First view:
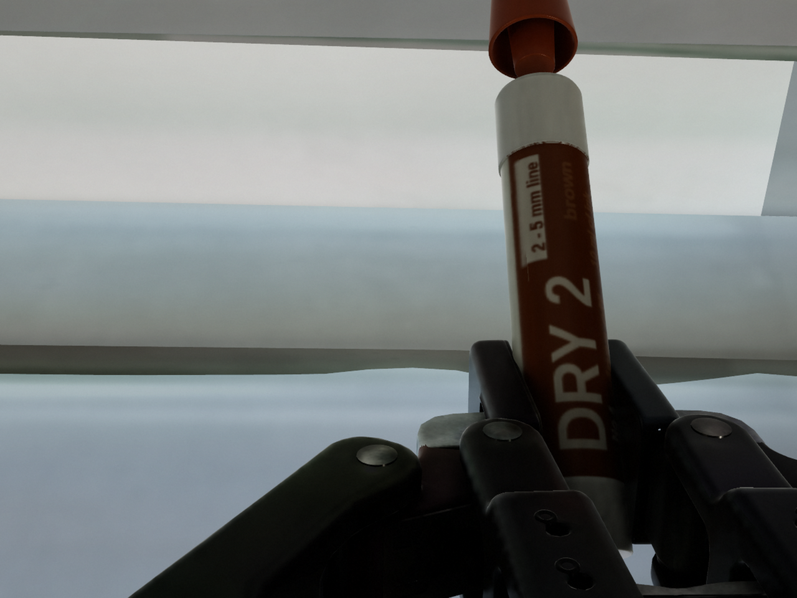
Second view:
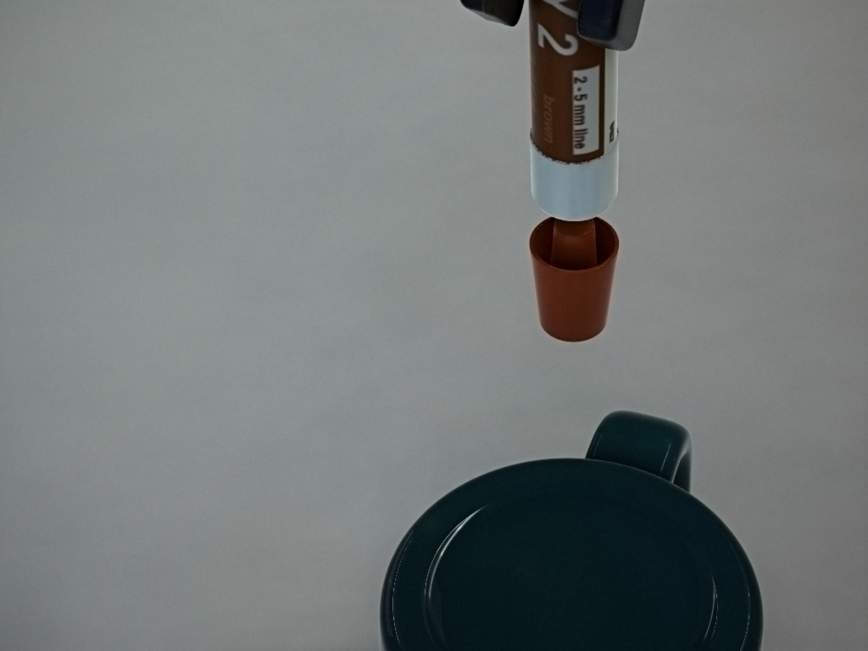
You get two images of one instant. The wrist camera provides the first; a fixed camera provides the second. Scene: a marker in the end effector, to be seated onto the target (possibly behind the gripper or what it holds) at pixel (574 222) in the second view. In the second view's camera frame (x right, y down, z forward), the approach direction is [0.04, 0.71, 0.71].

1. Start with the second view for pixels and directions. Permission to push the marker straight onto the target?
Not yet. Swing the marker's tail end 4° away from the viewer, pivoting on its leading end. Then push it straight on.
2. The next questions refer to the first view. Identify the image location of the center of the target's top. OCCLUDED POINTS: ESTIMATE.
[534, 68]
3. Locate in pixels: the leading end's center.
[537, 98]
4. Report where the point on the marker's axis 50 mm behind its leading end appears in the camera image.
[559, 323]
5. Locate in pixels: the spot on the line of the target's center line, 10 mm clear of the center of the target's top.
[538, 105]
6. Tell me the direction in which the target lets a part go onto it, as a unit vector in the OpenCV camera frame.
[0.00, -0.87, 0.49]
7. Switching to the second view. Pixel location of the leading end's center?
[574, 192]
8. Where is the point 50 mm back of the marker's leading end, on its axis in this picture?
[575, 3]
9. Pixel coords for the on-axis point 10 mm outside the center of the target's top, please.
[575, 186]
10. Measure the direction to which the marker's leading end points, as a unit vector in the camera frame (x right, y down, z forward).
[0.05, 0.66, 0.75]
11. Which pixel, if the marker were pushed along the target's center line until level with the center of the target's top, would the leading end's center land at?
[574, 221]
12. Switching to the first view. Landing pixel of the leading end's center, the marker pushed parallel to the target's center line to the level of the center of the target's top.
[534, 68]
